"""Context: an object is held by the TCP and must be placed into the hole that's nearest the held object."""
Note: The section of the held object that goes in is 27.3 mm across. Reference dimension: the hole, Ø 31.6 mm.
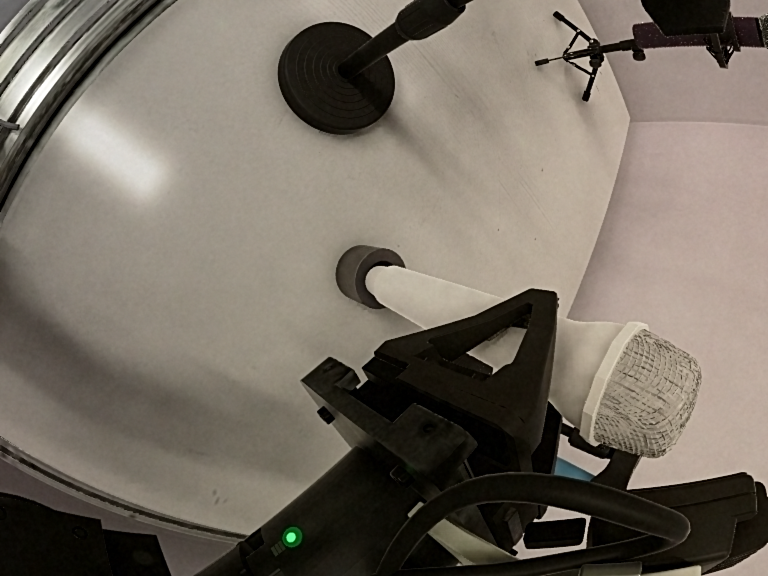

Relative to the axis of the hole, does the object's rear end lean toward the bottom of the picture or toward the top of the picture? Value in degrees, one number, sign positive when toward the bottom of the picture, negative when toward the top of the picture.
3
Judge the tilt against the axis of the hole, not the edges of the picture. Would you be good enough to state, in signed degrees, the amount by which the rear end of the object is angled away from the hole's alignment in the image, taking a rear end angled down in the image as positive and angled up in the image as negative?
+3°
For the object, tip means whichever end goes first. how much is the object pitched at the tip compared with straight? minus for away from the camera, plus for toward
-4°
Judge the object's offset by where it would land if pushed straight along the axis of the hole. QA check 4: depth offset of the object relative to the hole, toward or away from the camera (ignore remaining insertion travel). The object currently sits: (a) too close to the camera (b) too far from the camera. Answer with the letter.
a
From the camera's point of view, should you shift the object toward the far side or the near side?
The far side
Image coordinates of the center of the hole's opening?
(382, 279)
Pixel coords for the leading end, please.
(378, 280)
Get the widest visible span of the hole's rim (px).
37 px
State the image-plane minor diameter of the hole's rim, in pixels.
31 px
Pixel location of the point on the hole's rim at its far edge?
(396, 283)
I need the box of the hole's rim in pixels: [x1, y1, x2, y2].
[365, 260, 397, 297]
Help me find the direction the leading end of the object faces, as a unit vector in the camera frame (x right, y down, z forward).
[-0.47, -0.21, 0.86]
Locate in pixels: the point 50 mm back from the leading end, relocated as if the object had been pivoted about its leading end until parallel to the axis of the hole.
(415, 291)
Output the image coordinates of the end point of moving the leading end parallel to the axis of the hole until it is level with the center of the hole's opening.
(375, 279)
